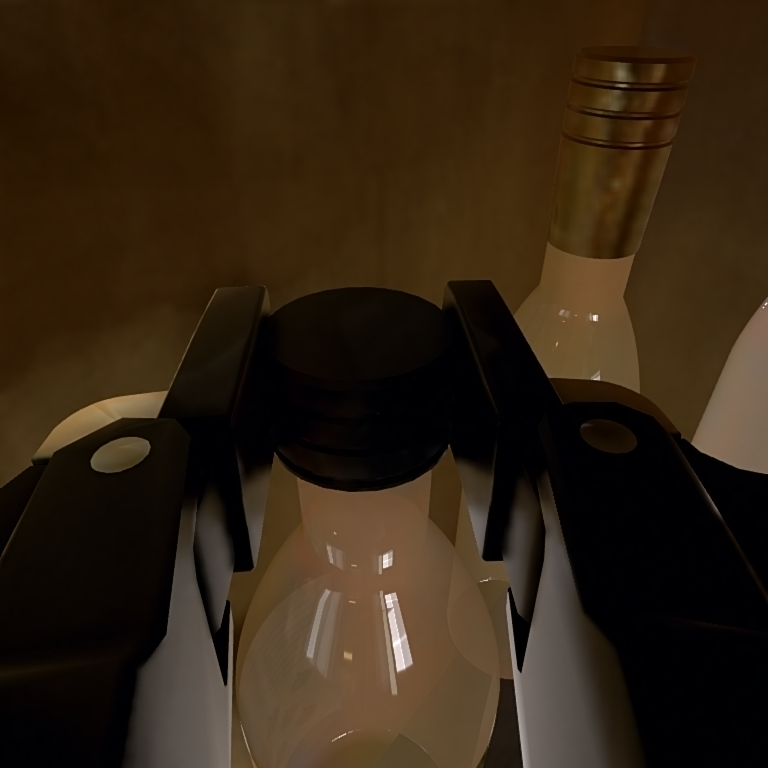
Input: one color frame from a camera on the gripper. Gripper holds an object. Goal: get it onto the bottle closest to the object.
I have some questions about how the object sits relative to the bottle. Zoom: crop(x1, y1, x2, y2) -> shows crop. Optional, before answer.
crop(160, 300, 580, 720)
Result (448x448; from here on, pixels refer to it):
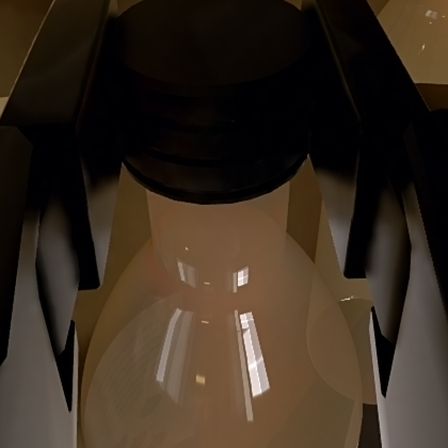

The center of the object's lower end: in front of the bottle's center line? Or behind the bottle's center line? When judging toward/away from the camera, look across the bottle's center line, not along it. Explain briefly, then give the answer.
Leading end at (214, 136), bottle at (218, 180)
Gap along the axis ≈ 14.3 mm
Pushed straight on, it lands at (216, 201)
Its miss has a component of 20.1 px toward the viewer
Scale that way ≈ 4.21 px/mm
Offset = 20.1 / 4.21 = 4.8 mm
Final answer: In front

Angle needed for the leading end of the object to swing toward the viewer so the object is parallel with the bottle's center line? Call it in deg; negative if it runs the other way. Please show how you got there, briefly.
Leading end at (214, 136)
10 mm back along its center line: (213, 82)
If it were straight, that would be at (213, 83)
The difference has a component of 1.1 px away from the viewer
At about 3.99 px/mm, that's 1.1 / 3.99 = 0.3 mm
Its top leans asin(0.3 / 10) = 2° that way, so its leading end points toward the viewer
Final answer: -2
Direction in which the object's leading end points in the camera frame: [0.00, 0.82, 0.57]
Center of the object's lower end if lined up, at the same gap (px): (216, 117)
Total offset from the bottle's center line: 4.8 mm
